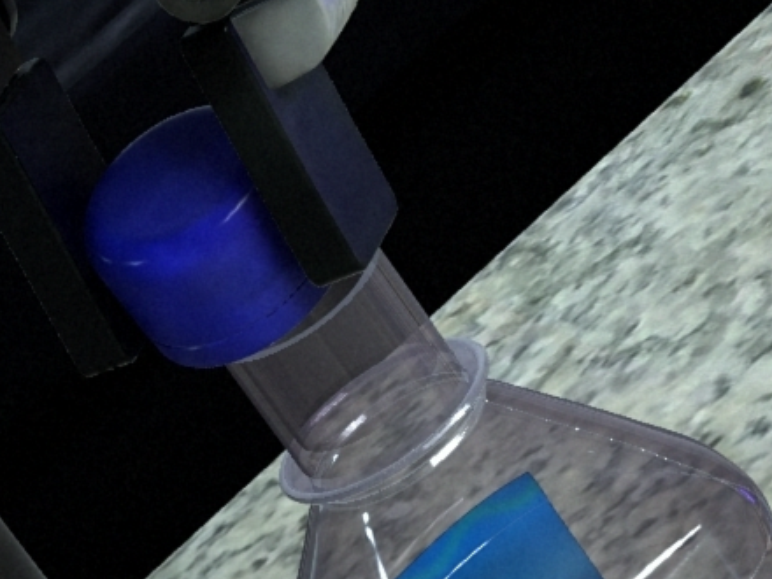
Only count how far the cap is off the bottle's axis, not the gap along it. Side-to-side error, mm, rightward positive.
-3.3 mm
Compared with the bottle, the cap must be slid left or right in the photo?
Right
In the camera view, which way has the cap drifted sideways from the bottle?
To the left
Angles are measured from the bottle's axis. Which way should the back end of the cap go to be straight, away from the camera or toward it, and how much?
Away from the camera, 15 degrees.
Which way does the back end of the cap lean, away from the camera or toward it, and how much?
Toward the camera, 15 degrees.
